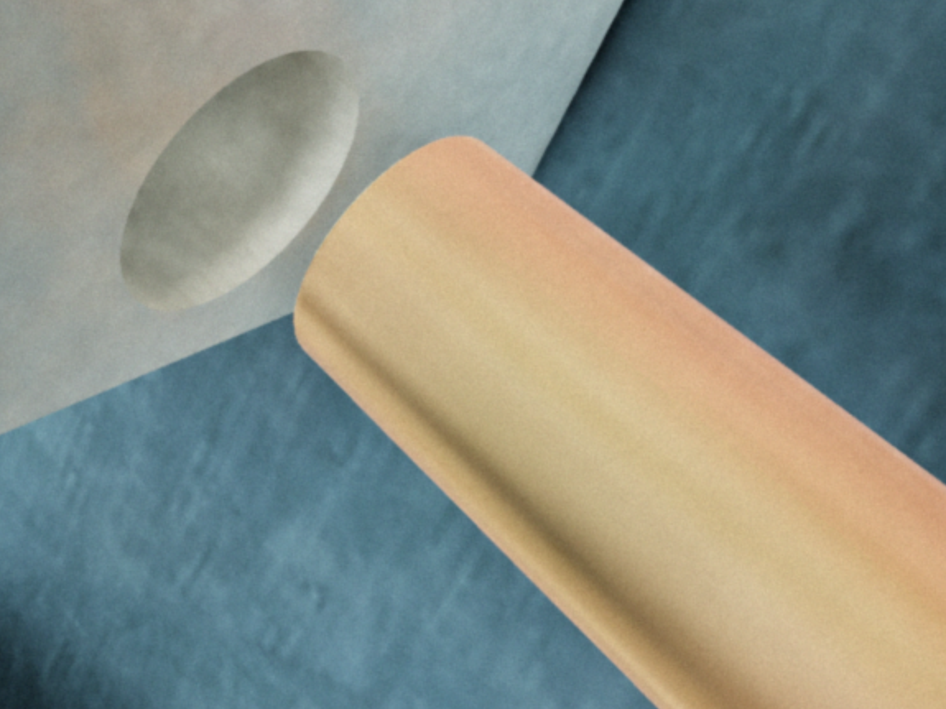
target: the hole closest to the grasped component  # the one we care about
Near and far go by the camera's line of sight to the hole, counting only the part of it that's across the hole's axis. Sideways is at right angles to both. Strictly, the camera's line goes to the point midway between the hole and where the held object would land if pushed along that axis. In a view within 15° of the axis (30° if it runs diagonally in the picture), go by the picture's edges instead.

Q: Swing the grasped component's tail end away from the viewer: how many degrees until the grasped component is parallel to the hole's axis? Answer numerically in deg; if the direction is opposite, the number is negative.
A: 1.5
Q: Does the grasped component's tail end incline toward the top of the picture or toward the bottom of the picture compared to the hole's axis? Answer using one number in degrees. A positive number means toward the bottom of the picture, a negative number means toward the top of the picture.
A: 1.5
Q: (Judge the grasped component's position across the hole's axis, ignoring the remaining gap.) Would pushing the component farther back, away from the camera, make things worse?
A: Yes
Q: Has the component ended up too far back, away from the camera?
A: Yes
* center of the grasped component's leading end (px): (392,244)
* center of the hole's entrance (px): (247,185)
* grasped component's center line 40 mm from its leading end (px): (783,584)
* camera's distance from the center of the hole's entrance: 9.1 cm
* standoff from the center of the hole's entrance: 7.2 mm
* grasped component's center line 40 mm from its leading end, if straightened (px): (792,573)
